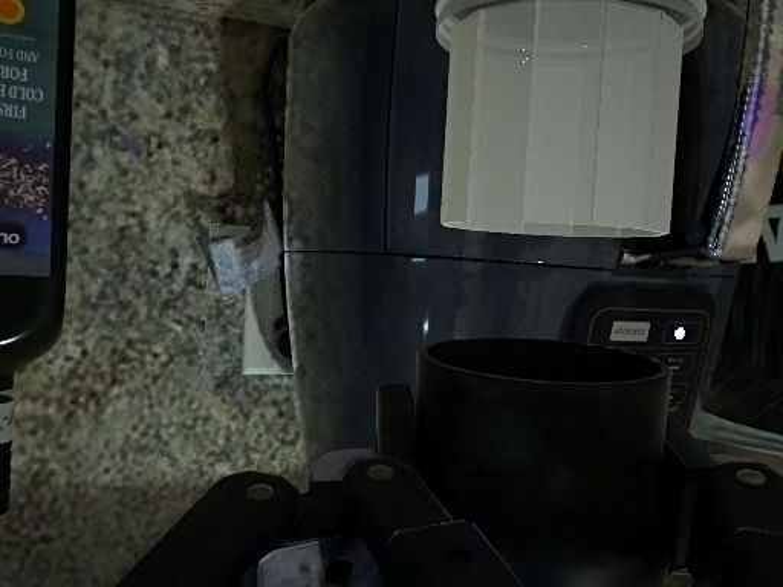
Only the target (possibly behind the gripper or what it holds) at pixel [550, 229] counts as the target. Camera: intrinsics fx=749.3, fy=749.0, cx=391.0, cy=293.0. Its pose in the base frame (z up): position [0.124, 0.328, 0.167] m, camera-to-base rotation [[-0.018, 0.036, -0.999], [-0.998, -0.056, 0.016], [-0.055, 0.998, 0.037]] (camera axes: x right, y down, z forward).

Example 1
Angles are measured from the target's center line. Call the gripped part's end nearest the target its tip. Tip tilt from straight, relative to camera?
4° toward the camera.
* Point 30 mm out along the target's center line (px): (540, 389)
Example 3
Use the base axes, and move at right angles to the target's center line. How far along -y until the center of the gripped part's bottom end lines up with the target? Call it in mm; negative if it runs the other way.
0.2
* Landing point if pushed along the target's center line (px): (549, 229)
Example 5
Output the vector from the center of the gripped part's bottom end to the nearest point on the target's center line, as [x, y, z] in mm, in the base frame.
[0.1, -0.2, 0.0]
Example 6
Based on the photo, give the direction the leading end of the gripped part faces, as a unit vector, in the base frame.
[0.07, 0.02, -1.00]
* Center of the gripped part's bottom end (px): (541, 356)
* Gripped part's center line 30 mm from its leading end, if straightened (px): (531, 513)
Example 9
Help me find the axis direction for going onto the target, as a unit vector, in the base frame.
[0.00, 0.00, -1.00]
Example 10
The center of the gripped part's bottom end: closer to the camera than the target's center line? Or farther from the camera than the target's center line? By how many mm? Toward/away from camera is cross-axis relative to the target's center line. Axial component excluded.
Hard to tell from this view: probably between 8.0 mm closer and 13.0 mm farther. I'd look again from closer, or from another side.
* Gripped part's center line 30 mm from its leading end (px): (532, 509)
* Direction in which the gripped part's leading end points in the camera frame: [0.03, -0.99, -0.11]
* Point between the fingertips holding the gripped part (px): (510, 420)
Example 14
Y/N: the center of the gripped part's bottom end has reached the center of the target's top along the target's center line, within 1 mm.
No
